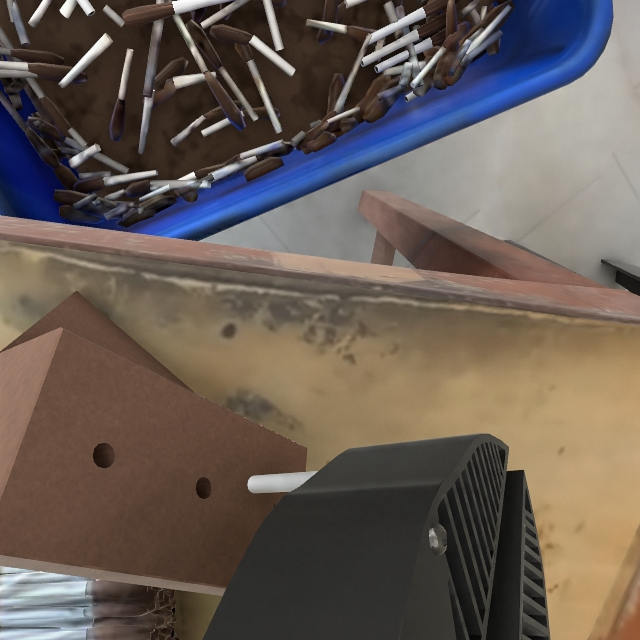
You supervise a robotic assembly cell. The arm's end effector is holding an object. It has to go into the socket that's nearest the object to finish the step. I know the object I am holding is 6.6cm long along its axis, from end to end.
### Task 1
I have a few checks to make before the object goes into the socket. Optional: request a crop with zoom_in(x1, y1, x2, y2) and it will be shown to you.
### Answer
zoom_in(170, 420, 330, 580)
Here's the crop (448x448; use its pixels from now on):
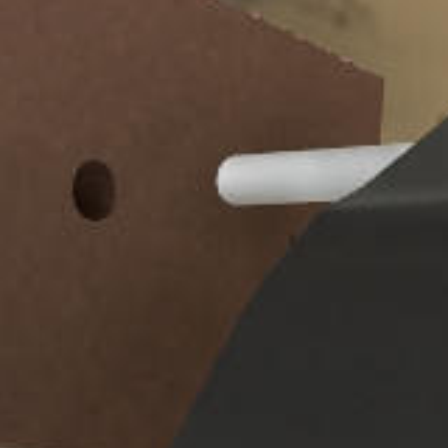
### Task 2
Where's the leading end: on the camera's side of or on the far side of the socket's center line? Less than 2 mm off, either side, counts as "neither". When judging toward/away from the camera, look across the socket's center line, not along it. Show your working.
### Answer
Leading end at x=232, y=180, socket at x=94, y=190
Gap along the axis ≈ 16.3 mm
Pushed straight in, it lands at x=114, y=193
Its miss has a component of 20.2 px away from the camera
Scale that way ≈ 7.14 px/mm
Offset = 20.2 / 7.14 = 2.8 mm
So: far side
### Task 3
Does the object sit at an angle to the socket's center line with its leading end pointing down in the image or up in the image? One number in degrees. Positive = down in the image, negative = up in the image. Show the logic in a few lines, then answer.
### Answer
Leading end at x=232, y=180
10 mm back along its center line: x=309, y=175
If it were straight, that would be at x=311, y=171
The difference has a component of 3.7 px down in the image
At about 10.97 px/mm, that's 3.7 / 10.97 = 0.3 mm
Its rear end leans asin(0.3 / 10) = 2° that way, so its leading end points up in the image
So: -2
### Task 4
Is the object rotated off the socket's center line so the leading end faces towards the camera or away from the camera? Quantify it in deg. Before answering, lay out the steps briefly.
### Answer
If it were straight, the object would be seen about 49° from end-on
It's seen about 46° from end-on
Its rear end leans 49 - 46 = 3° towards the camera, so its leading end points away from the camera
So: away, 3 deg
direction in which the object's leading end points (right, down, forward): [-0.80, 0.22, 0.56]
